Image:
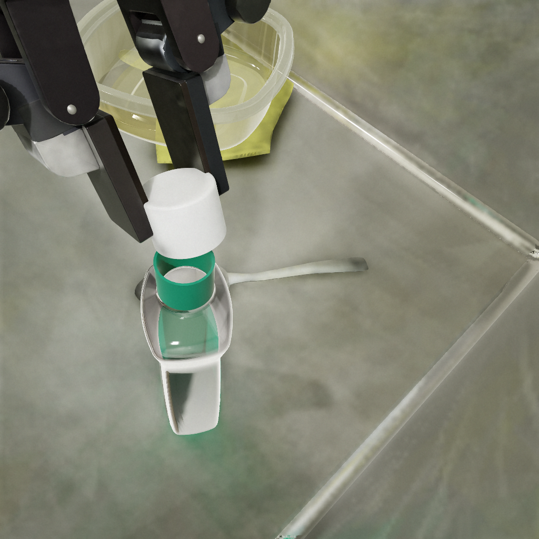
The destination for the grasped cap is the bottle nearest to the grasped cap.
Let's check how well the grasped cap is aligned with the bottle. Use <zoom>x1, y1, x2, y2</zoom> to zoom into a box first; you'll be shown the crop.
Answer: <zoom>100, 140, 270, 310</zoom>
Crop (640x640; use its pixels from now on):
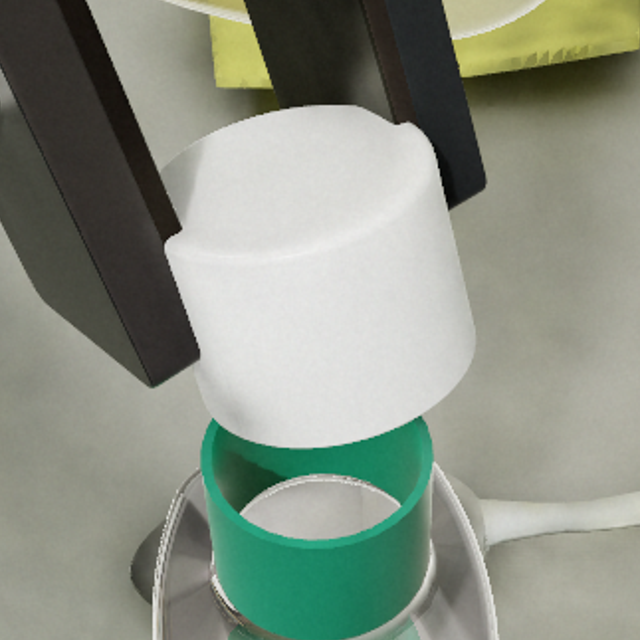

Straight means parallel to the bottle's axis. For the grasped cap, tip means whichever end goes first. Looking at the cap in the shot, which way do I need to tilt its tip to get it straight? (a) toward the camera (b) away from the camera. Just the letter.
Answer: b

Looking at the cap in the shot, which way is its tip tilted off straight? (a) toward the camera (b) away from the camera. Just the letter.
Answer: a

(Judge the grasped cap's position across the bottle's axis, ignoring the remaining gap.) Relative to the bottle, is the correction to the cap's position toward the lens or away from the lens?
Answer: Toward the lens

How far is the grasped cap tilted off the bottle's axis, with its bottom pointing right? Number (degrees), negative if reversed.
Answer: 12

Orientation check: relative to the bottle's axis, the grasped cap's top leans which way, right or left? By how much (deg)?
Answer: 12° left

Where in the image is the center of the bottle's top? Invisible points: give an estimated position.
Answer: [318, 453]

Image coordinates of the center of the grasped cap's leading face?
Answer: [339, 360]

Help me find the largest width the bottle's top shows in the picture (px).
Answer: 234

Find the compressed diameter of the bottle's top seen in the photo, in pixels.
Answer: 182

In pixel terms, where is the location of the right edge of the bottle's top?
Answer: [434, 449]

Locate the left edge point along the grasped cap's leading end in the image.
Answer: [202, 386]

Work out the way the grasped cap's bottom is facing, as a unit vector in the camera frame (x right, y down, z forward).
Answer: [0.11, 0.75, 0.65]

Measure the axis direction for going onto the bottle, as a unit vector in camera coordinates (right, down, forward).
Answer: [-0.13, 0.58, 0.80]

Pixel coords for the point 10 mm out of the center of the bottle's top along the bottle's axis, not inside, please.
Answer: [314, 381]

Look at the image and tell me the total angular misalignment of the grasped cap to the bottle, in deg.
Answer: 19
